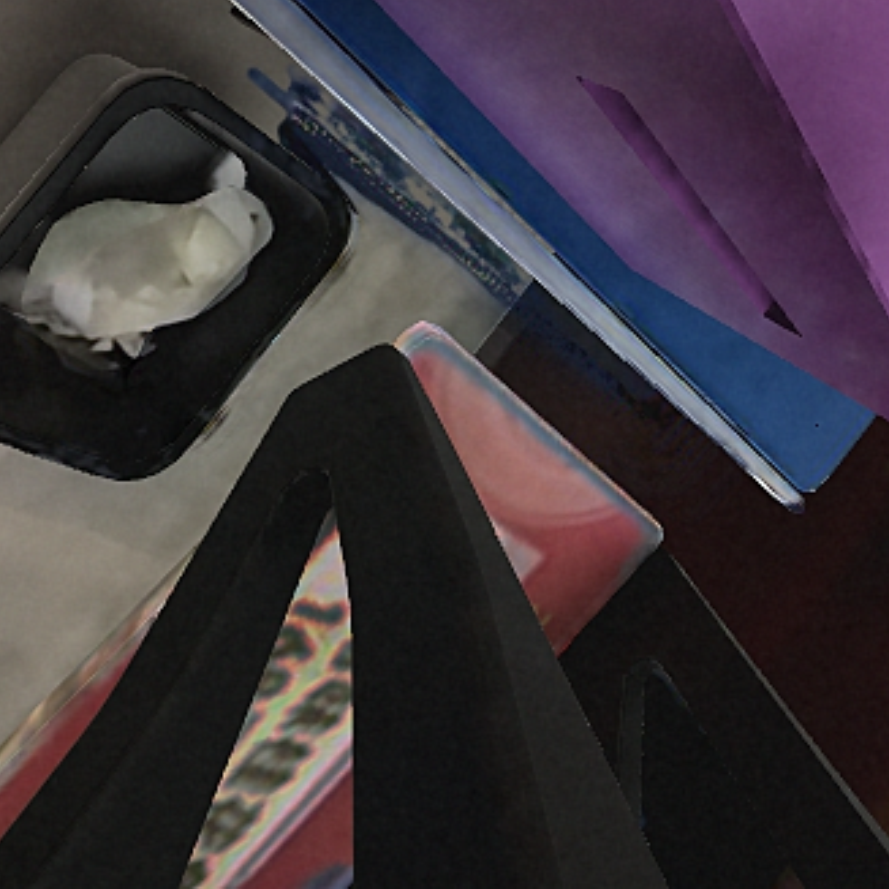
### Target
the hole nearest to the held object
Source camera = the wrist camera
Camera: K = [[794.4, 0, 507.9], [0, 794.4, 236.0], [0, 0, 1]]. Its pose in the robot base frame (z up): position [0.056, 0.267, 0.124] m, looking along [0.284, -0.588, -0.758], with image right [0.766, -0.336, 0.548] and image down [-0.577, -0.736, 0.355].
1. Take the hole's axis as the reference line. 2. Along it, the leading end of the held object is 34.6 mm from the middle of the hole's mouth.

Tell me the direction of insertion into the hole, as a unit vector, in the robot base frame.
[0.95, 0.33, 0.00]
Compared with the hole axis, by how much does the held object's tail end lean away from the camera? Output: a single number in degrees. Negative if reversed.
-2
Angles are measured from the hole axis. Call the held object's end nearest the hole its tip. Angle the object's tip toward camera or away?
toward
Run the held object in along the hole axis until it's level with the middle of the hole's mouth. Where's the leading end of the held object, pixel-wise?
(722, 233)
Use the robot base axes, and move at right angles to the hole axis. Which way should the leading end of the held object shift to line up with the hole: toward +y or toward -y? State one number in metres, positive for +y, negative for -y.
-0.0009
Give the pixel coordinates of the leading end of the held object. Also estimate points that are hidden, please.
(565, 440)
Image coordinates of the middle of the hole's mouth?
(708, 229)
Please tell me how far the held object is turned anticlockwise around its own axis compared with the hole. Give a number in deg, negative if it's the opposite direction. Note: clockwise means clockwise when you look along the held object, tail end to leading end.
5
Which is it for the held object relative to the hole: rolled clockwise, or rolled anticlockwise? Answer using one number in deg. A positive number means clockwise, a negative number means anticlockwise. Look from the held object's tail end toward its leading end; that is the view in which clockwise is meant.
-5
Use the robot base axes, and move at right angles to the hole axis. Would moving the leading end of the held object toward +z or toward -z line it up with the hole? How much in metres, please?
-z, 0.0031 m
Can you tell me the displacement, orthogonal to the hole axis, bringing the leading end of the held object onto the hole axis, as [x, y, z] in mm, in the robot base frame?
[0.3, -0.9, -3.1]
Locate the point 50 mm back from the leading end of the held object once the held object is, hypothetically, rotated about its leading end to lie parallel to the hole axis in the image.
(324, 758)
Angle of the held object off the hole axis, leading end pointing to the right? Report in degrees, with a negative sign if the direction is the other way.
6
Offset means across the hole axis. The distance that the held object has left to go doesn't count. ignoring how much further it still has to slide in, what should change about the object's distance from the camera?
make it farther
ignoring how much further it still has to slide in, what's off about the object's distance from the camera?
it's too close
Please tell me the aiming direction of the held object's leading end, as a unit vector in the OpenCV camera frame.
[0.70, -0.71, 0.08]
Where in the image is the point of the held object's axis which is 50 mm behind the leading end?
(292, 731)
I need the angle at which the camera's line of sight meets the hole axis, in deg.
77 degrees
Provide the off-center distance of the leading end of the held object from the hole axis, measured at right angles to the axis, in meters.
0.0032 m
